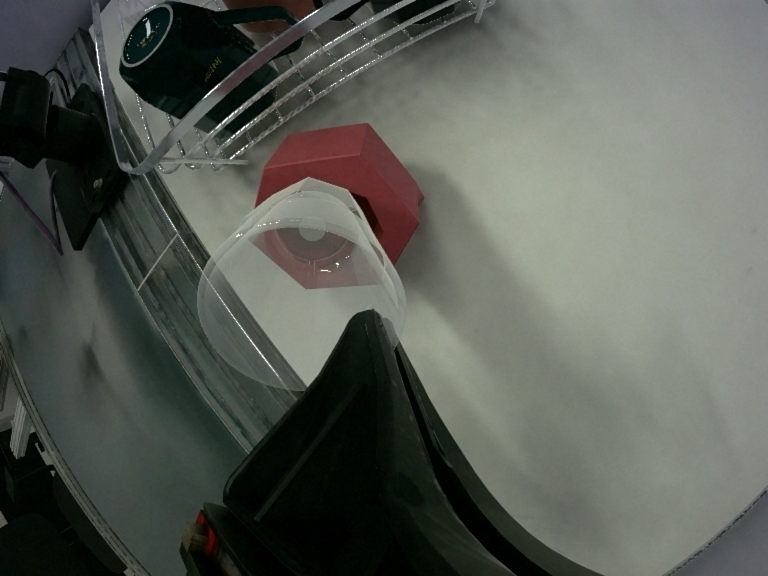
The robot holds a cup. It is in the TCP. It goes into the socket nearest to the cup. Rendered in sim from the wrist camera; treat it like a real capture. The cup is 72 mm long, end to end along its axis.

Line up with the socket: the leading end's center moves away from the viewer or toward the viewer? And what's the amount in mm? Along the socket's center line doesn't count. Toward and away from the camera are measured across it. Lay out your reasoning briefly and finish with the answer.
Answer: Leading end at (312, 226), socket at (328, 231)
Gap along the axis ≈ 10.6 mm
Pushed straight in, it lands at (316, 214)
Its miss has a component of 13.3 px toward the viewer
Scale that way ≈ 1.63 px/mm
Offset = 13.3 / 1.63 = 8.2 mm
=> 8.2 mm away
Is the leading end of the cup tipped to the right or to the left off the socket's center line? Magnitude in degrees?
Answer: 4 degrees left
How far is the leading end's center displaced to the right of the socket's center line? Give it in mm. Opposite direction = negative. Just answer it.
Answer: -8.0
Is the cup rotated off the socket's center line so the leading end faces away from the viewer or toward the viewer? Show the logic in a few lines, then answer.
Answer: If it were straight, the cup would be seen about 37° from end-on
It's seen about 23° from end-on
Its back end leans 37 - 23 = 14° toward the viewer, so its leading end points away from the viewer
=> away
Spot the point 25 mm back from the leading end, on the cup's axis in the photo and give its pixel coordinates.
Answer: (309, 250)
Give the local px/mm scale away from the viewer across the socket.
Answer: 1.6
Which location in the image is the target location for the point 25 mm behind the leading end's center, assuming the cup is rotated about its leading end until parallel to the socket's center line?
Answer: (301, 260)
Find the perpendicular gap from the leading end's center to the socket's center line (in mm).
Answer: 11.4
